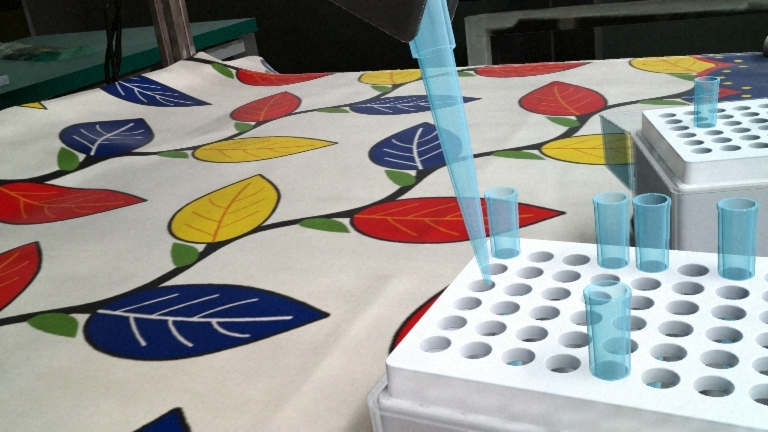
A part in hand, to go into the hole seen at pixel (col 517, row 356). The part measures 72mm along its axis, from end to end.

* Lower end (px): (488, 283)
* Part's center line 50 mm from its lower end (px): (436, 61)
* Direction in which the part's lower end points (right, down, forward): [0.25, 0.91, 0.34]
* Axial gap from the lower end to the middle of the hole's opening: 20.3 mm
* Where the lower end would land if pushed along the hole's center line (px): (495, 362)
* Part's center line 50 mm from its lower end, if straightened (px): (468, 56)
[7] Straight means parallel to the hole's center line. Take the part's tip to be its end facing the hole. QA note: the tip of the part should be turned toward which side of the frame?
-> Left
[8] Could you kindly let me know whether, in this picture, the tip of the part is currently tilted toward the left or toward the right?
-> The tip is tilted toward the right.
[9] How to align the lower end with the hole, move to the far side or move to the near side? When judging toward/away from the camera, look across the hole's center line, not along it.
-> Far side
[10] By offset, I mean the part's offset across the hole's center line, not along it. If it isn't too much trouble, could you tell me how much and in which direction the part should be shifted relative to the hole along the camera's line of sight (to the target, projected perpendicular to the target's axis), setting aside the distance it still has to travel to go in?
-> 2.4 mm away from the camera
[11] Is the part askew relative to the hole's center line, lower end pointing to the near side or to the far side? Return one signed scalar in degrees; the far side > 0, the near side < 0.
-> 0
